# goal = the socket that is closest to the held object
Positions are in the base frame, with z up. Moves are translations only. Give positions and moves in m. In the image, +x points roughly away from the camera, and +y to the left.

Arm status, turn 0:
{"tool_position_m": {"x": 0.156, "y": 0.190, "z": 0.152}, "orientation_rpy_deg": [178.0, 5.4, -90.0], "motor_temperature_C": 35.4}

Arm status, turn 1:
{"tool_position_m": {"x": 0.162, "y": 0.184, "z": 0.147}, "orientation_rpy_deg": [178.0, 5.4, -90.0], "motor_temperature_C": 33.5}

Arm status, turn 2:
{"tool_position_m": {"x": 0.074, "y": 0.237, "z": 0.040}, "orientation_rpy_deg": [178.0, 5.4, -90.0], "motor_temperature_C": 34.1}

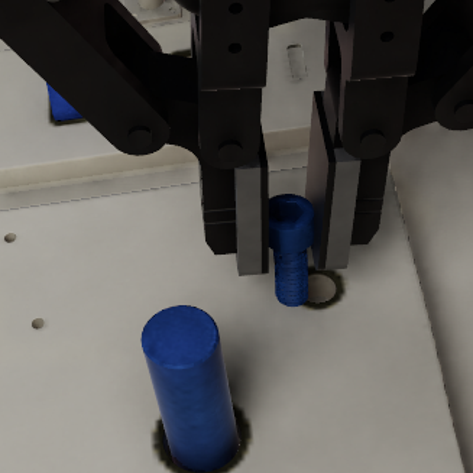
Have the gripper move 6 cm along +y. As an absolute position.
{"x": 0.074, "y": 0.297, "z": 0.040}
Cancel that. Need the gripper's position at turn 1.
{"x": 0.162, "y": 0.184, "z": 0.147}
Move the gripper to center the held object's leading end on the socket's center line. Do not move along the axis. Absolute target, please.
{"x": 0.076, "y": 0.231, "z": 0.040}
